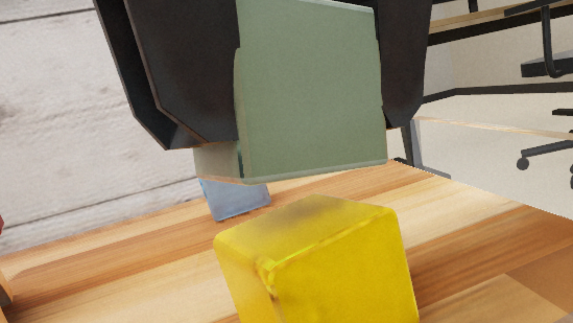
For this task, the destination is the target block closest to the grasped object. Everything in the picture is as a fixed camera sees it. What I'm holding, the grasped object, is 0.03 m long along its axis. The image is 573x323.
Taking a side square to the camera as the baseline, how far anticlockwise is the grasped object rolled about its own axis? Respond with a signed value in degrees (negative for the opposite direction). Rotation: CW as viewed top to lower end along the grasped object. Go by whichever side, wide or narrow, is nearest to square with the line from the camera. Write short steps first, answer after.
Across its lower end, its midline runs from (215, 183) to (349, 166)
Square to the camera, that would run from (213, 180) to (360, 167)
So it's rolled about 26° anticlockwise
Answer: 26
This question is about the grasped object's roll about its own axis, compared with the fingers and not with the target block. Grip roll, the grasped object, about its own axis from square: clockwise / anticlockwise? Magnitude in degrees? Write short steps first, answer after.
Across its lower end, its midline runs from (215, 183) to (349, 166)
Square in the fingers, that would run from (215, 183) to (348, 166)
So it's rolled about 1° clockwise
Answer: 1 degree clockwise
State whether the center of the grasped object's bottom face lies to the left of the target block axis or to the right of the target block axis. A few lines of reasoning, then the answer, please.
Lower end at (289, 173), target block at (298, 220)
Gap along the axis ≈ 9.7 mm
Pushed straight on, it lands at (302, 217)
Its miss has a component of 4.7 px to the right
Scale that way ≈ 4.89 px/mm
Offset = 4.7 / 4.89 = 1.0 mm
Answer: Right
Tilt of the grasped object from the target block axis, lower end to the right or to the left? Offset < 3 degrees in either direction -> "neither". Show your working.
Lower end at (289, 173)
30 mm back along its center line: (274, 20)
If it were straight, that would be at (244, 18)
The difference has a component of 29.1 px to the right
At about 5.39 px/mm, that's 29.1 / 5.39 = 5.4 mm
Its top leans asin(5.4 / 30) = 10° that way, so its lower end points to the left
Answer: Left
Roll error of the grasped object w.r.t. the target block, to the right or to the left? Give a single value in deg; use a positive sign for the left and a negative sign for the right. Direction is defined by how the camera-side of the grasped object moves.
0
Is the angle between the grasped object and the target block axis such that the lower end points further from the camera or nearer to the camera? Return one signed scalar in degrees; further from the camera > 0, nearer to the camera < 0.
-7
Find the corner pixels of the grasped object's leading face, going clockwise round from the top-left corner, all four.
(194, 179), (316, 165), (391, 167), (244, 187)
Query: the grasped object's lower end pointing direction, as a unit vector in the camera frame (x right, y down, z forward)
[0.07, 0.99, 0.12]
